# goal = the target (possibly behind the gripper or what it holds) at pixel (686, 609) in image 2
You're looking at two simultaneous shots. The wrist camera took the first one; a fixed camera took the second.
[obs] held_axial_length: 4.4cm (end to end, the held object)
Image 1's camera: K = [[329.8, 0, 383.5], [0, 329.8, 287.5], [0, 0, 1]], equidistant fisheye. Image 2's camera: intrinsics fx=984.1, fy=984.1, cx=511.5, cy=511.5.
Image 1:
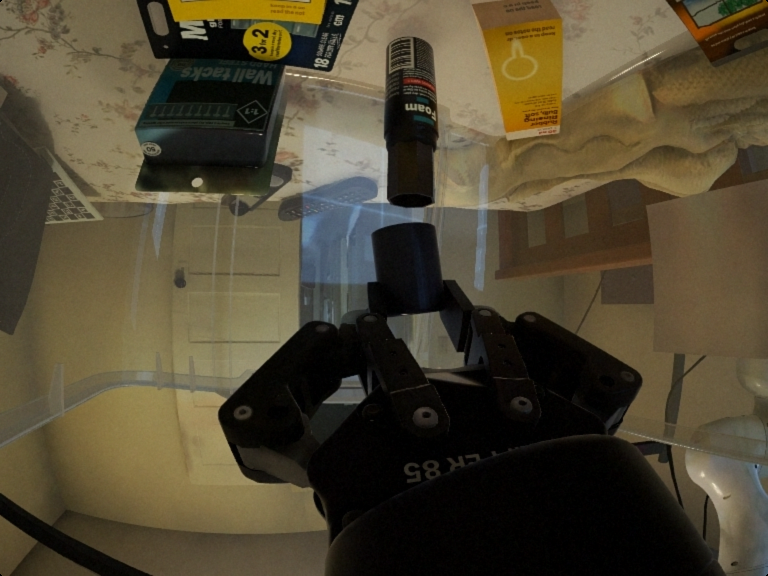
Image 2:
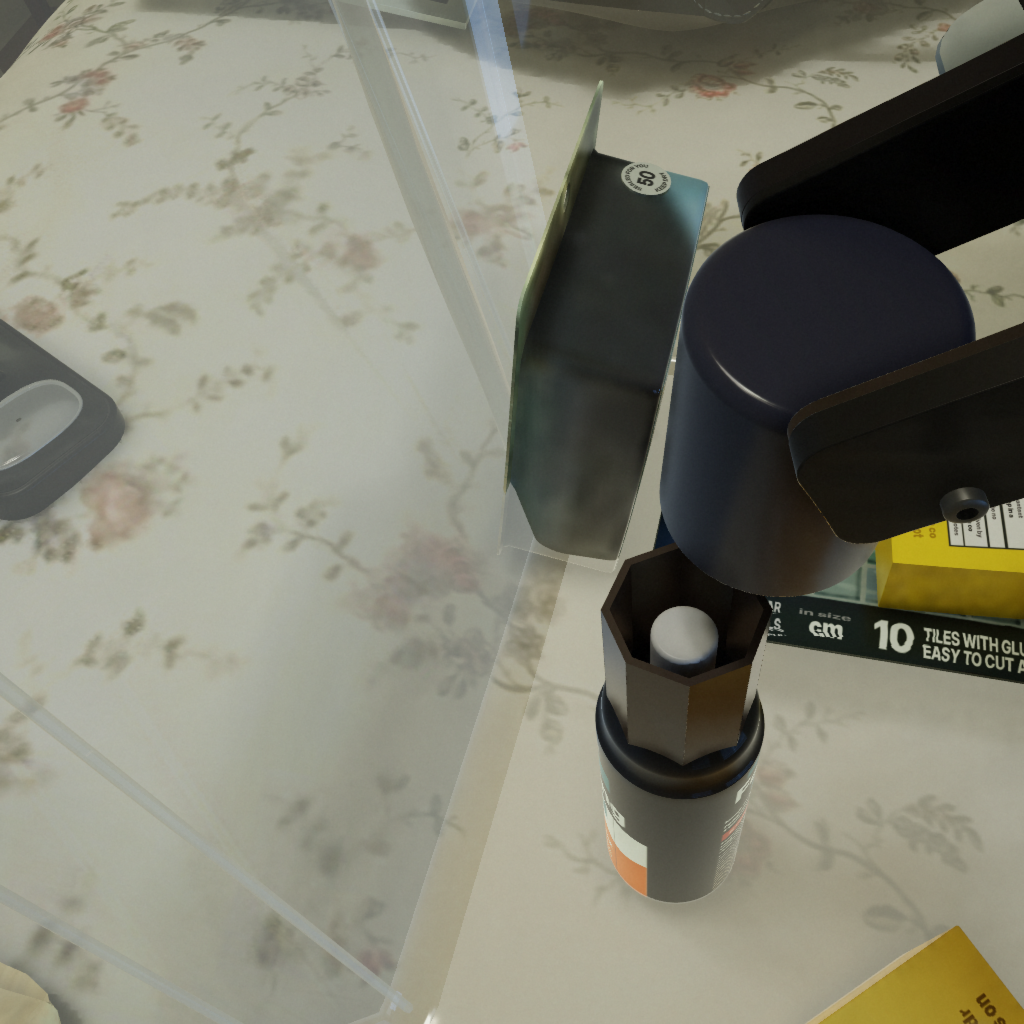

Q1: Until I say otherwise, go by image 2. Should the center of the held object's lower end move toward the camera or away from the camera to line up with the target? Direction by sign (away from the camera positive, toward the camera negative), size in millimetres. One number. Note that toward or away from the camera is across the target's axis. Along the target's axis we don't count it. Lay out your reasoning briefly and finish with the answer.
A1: Image 2: leading end at [770, 495], target at [686, 609]
Image 1: leading end at [403, 231], target at [411, 201]
Let g be the gap along the axis, d the offset away from image 2's camera, and s the offset to the right in image 2
s ≈ 11.2 mm
In image 2 it looks 18.7 mm out along the axis: 0.51 g + 0.86 d - 0.06 s = 18.7
In image 1 it looks 16.4 mm out along the axis: 0.95 g - 0.12 d - 0.3 s = 16.4
Solving: g = 22.0 mm, d = 9.5 mm
So: -9.5

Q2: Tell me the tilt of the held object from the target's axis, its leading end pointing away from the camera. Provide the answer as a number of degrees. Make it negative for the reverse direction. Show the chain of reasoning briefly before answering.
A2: Leading end at [770, 495]
30 mm back along its center line: [807, 382]
If it were straight, that would be at [794, 358]
The difference has a component of 20.3 px toward the camera
At about 5.52 px/mm, that's 20.3 / 5.52 = 3.7 mm
Its tail end leans asin(3.7 / 30) = 7° that way, so its leading end points away from the camera
So: 7
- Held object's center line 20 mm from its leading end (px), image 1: [408, 268]
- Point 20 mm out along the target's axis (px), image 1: [411, 233]
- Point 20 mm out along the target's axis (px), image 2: [690, 543]
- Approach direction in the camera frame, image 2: [0.11, 0.59, 0.80]
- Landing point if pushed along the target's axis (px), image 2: [757, 572]
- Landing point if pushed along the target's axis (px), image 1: [403, 192]

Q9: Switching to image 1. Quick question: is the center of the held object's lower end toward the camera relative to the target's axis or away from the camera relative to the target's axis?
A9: Toward

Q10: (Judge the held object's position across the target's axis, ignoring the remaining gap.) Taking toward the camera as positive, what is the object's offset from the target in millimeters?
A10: 13.9 mm
